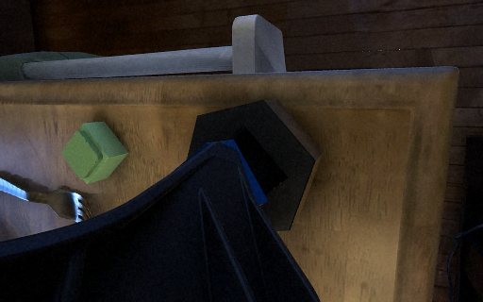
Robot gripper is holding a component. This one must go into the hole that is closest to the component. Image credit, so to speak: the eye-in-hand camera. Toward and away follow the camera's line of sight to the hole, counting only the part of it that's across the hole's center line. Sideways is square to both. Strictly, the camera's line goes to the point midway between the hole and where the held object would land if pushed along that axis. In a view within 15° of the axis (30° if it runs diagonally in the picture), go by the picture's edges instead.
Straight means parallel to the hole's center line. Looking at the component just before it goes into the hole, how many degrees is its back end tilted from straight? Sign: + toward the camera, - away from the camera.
-8°
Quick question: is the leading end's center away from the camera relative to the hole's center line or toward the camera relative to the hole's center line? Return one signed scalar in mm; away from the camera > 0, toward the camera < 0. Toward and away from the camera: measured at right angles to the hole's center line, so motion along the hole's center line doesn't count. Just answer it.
-0.1
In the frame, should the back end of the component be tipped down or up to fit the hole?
down
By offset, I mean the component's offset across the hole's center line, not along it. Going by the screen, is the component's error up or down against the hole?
The error is down on the screen.
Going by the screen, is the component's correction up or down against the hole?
The correction is up on the screen.
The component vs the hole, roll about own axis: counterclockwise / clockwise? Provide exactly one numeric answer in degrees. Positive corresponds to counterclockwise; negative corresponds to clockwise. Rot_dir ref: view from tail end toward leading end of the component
-7
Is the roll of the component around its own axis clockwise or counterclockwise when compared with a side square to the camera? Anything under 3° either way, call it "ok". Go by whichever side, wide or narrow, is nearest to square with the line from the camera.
counterclockwise
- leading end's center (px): x=227, y=185
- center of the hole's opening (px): x=241, y=171
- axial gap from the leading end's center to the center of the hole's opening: 21.2 mm
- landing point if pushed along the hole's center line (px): x=243, y=175
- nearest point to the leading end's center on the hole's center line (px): x=224, y=180
